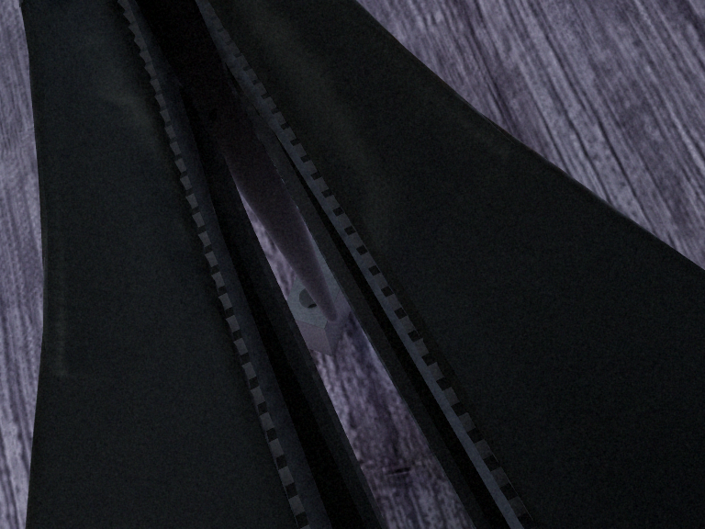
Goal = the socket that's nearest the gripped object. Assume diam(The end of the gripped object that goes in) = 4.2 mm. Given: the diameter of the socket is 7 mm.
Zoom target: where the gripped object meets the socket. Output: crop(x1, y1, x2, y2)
crop(280, 260, 400, 380)
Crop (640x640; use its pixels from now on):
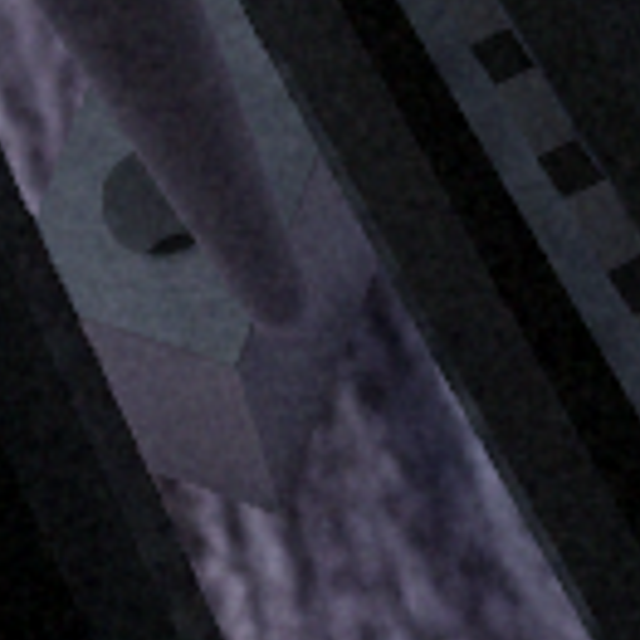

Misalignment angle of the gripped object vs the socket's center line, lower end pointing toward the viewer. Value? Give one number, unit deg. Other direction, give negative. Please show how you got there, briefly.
If it were straight, the gripped object would be seen about 18° from end-on
It's seen about 9° from end-on
Its tail end leans 18 - 9 = 9° toward the viewer, so its lower end points away from the viewer
Final answer: -9

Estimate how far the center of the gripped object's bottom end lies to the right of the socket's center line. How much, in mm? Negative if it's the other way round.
5.2

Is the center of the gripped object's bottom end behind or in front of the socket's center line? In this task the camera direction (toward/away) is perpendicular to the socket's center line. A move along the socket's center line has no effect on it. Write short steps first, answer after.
Lower end at (285,313), socket at (159,200)
Gap along the axis ≈ 0.5 mm
Pushed straight in, it lands at (285,316)
Its miss has a component of 147.5 px toward the viewer
Scale that way ≈ 15.98 px/mm
Offset = 147.5 / 15.98 = 9.2 mm
Final answer: In front
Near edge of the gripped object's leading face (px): (294,344)
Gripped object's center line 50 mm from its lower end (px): (205,159)
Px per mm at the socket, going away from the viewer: 15.8
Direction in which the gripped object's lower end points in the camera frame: [0.05, 0.21, 0.98]
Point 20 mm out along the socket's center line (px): (120,81)
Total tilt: 9°
